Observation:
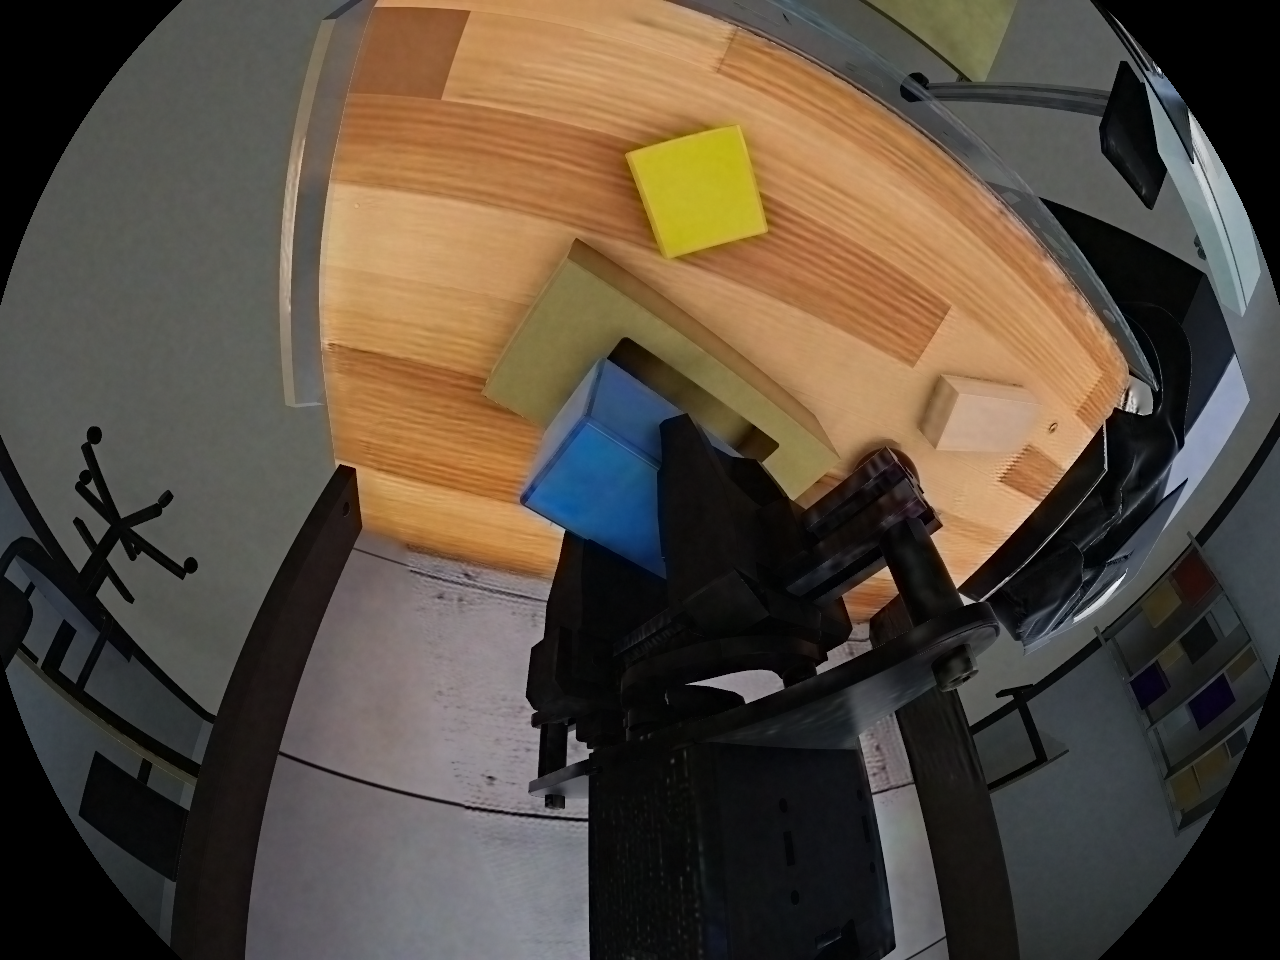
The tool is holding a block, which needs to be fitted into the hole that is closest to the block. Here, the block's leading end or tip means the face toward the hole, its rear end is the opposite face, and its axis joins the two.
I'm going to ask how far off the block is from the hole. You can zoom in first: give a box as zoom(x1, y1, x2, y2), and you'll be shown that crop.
zoom(410, 190, 840, 620)
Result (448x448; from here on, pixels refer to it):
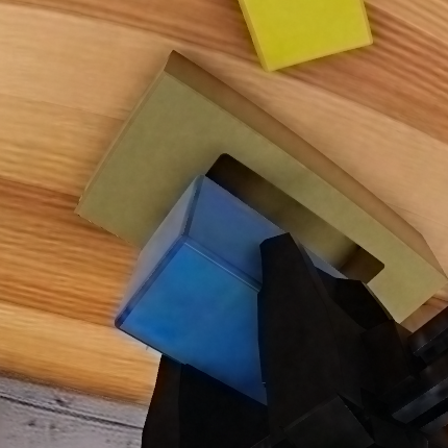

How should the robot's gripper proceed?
Tilt the block's rear end 5 degrees right and 3 degrees to the far side, pivoting on its leading end. Move the block 5 mm right and 6 mm to the far side. Then slide it straight in.

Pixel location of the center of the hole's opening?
(279, 249)

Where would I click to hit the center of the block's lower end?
(265, 278)

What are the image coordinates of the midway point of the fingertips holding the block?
(260, 308)

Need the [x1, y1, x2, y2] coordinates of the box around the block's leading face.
[138, 170, 384, 360]

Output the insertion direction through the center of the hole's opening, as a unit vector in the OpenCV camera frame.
[-0.04, -0.65, 0.76]

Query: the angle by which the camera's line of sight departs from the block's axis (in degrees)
36 degrees

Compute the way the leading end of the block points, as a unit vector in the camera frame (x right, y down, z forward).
[0.06, -0.63, 0.77]

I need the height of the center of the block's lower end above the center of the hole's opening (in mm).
20 mm

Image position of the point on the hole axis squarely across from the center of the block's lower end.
(287, 292)

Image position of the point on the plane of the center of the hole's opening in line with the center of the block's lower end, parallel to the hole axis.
(260, 236)
